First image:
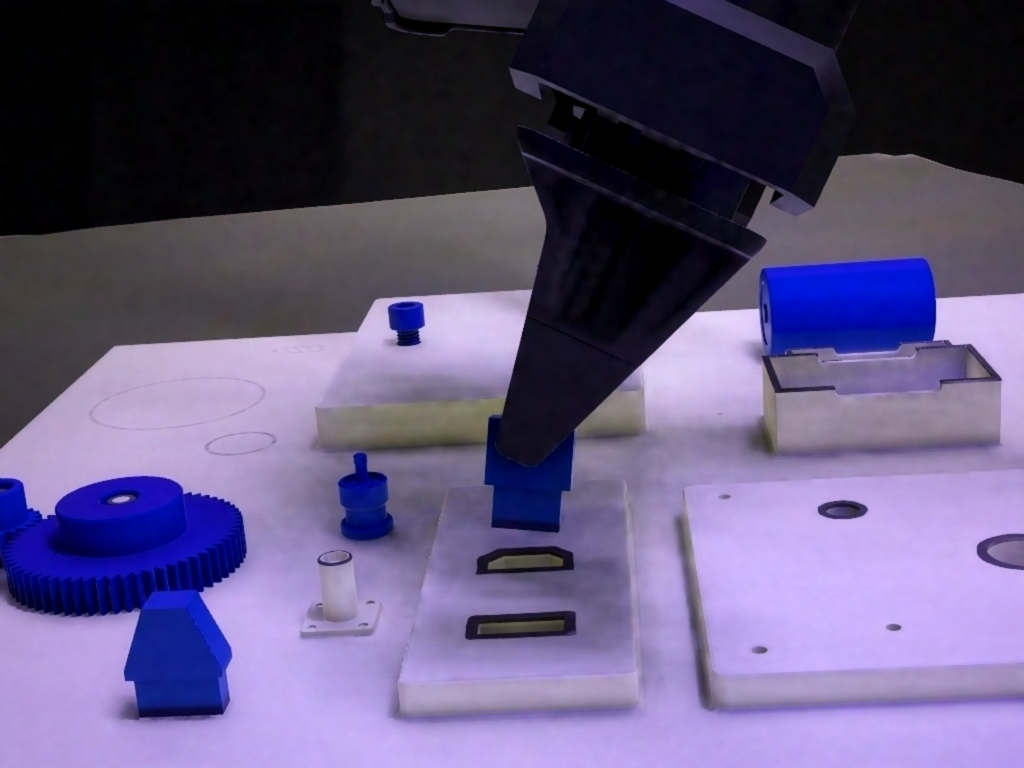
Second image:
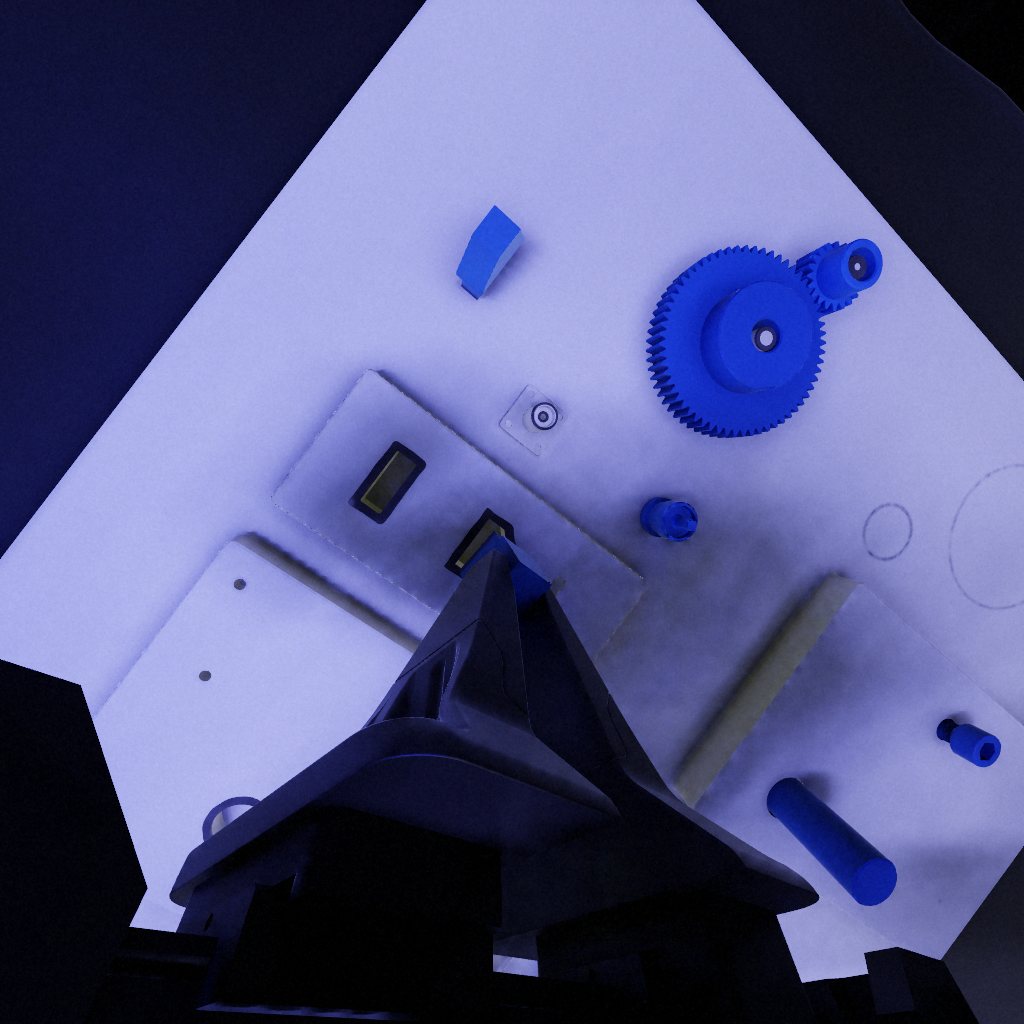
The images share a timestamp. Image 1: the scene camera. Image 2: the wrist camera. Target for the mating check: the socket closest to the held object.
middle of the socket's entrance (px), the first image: [525, 559]
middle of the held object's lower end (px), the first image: [526, 527]
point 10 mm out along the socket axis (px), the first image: [522, 521]
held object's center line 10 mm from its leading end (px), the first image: [528, 487]
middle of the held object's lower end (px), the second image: [485, 557]
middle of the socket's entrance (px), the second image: [484, 550]
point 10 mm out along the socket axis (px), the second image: [487, 556]
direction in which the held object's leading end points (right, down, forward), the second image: [-0.28, -0.35, 0.89]
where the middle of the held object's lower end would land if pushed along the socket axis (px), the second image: [483, 552]
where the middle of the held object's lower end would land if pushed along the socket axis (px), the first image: [528, 559]
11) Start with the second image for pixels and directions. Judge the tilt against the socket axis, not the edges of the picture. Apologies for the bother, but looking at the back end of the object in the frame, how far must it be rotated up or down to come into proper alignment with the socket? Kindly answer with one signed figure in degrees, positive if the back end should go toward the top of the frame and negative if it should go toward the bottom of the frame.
+14°
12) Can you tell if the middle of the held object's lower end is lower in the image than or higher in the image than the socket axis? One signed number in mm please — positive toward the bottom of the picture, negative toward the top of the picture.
1
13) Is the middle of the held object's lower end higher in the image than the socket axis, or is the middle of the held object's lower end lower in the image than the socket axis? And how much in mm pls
lower, 1 mm
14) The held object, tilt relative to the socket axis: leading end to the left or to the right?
left
